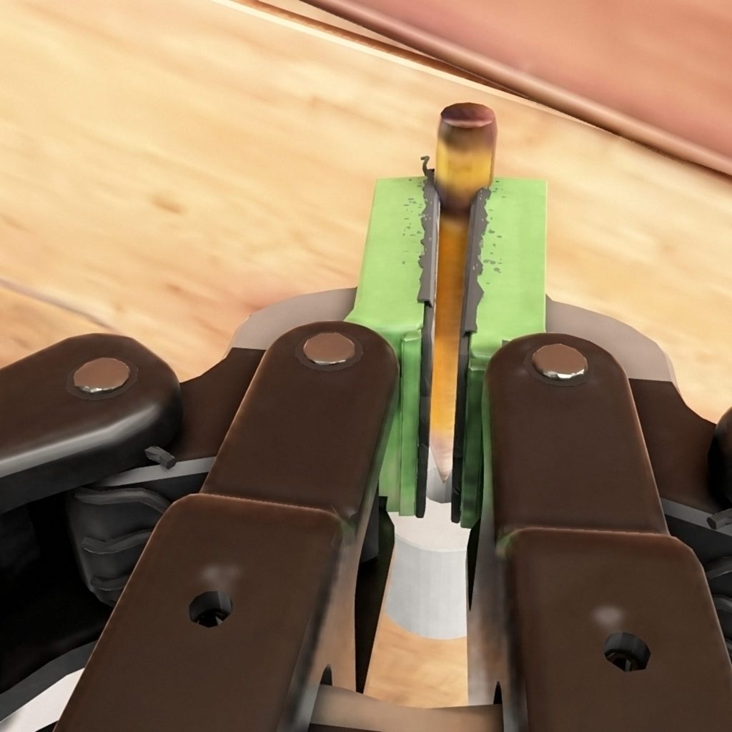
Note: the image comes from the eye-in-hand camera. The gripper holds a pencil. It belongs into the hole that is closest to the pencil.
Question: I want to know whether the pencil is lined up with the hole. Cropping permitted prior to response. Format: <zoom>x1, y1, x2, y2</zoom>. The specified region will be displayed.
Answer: <zoom>260, 300, 590, 630</zoom>
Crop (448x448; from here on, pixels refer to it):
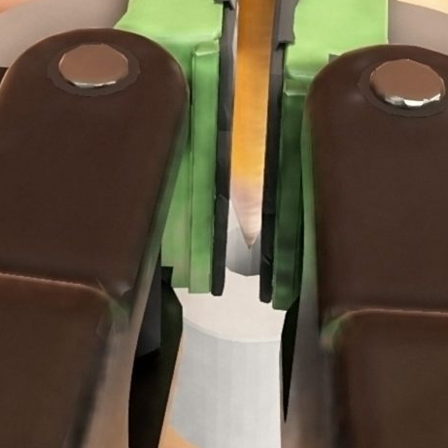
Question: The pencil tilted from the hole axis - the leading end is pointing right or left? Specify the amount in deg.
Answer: left, 1°
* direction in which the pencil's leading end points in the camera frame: [0.02, 0.73, 0.69]
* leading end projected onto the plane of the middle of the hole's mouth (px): (247, 295)
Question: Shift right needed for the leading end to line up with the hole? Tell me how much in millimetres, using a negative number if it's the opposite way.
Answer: +0.1
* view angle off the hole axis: 38°
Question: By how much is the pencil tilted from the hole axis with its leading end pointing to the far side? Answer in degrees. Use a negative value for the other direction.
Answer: -1
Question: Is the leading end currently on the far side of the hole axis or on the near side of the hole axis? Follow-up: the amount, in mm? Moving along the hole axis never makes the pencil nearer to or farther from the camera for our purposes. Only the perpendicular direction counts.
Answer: near side, 7.4 mm
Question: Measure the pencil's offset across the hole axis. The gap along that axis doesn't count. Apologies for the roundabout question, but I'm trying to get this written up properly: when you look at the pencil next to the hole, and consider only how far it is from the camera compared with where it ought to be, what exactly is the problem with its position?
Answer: It's too close to the camera
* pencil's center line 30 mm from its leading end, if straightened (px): (255, 75)
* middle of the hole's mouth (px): (249, 250)
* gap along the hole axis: 9.6 mm
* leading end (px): (248, 249)
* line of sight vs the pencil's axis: 39°
